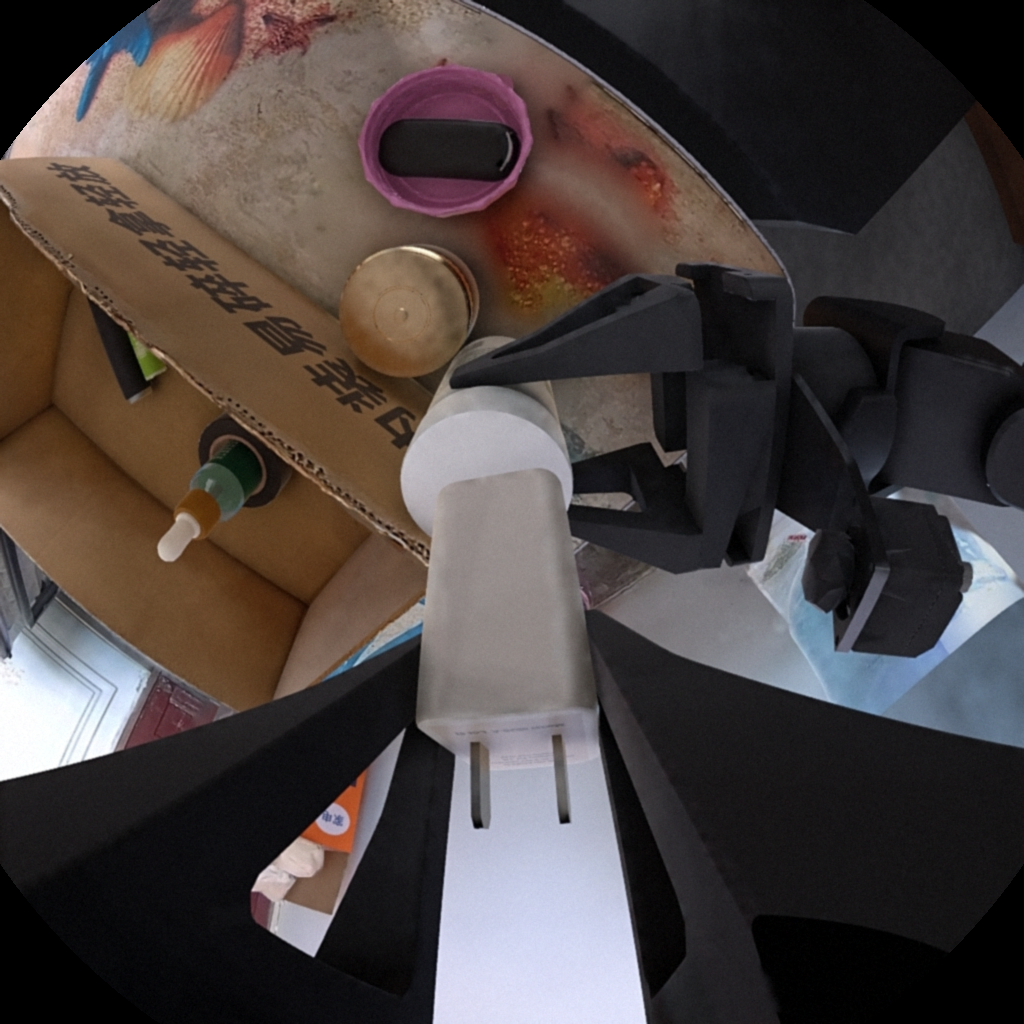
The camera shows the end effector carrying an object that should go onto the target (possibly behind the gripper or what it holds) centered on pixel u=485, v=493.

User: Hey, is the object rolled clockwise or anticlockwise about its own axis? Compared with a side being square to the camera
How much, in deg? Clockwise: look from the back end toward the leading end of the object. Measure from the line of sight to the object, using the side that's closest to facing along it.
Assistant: 9 deg anticlockwise

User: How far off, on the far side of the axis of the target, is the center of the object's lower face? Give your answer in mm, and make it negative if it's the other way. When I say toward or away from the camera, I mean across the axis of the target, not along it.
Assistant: -6.6

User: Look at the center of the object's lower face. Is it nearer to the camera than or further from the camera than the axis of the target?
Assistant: Nearer

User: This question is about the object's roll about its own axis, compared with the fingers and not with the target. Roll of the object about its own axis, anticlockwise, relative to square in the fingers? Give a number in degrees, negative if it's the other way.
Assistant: 1

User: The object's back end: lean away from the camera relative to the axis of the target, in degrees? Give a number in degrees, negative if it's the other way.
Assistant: 9

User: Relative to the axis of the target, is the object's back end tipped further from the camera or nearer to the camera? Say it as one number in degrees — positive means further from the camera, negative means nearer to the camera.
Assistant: 9

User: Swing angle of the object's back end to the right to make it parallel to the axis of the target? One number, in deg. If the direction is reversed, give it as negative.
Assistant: -3

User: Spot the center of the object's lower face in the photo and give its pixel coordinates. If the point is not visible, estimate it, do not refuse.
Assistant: [511, 536]

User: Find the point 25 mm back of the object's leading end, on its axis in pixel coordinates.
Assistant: [516, 632]

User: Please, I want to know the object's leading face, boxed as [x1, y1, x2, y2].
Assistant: [430, 461, 574, 591]

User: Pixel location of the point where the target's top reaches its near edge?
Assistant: [489, 412]

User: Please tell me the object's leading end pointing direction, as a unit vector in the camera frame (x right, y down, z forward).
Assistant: [-0.04, -0.71, 0.71]

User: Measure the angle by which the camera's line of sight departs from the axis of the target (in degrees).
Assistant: 34

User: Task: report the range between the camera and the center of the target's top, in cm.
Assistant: 12.4 cm

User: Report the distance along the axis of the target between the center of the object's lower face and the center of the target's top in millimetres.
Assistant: 27.2 mm

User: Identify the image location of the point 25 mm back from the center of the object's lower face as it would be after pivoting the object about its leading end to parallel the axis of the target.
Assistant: [510, 621]

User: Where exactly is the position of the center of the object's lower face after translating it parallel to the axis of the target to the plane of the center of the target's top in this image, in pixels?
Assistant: [512, 475]
